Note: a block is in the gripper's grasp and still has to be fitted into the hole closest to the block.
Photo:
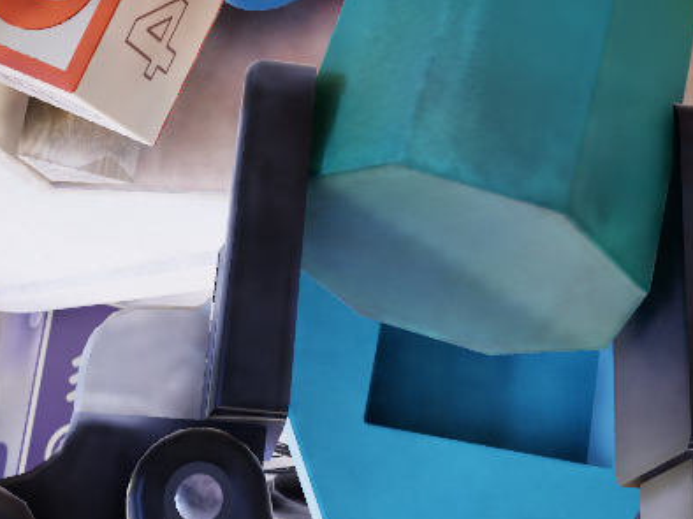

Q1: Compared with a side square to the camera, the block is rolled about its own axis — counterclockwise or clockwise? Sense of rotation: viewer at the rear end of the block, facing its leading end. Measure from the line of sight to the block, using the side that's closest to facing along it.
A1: Counterclockwise
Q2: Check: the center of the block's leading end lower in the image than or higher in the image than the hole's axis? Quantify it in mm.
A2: Higher, 2.0 mm
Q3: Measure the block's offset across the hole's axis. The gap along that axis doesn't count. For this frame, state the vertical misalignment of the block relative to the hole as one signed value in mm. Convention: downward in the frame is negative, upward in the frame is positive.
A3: +2.0 mm
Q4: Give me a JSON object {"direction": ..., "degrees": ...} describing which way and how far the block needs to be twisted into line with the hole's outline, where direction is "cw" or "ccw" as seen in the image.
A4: {"direction": "ccw", "degrees": 6.5}
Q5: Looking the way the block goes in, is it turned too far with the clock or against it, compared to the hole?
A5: With it
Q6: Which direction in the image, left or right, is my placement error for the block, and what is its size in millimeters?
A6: Left, 16.6 mm
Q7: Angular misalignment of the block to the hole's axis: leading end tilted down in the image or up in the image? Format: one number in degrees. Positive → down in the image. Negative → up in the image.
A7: 10.3
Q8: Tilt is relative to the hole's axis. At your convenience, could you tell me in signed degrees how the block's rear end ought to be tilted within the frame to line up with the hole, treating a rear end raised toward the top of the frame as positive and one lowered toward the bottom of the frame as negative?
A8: -10.3°
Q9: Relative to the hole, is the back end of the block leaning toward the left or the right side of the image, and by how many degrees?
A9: Toward the right side, 2.6 degrees
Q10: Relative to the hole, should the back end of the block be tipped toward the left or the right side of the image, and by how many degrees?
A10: Toward the left side, 2.6 degrees
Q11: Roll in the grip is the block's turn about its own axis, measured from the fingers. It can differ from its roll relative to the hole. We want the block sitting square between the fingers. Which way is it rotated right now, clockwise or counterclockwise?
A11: Right now it's rotated clockwise, by 13.8°.
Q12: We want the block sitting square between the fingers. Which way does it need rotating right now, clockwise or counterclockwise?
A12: It needs rotating counterclockwise, by 13.8°.
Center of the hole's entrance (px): (505, 322)
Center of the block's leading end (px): (462, 198)
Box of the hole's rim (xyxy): [362, 183, 638, 469]
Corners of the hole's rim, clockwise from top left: (405, 183), (638, 228), (612, 469), (362, 423)
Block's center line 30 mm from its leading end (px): (509, 70)
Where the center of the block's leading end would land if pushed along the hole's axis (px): (412, 309)
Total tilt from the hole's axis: 10.7 deg
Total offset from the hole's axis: 16.7 mm
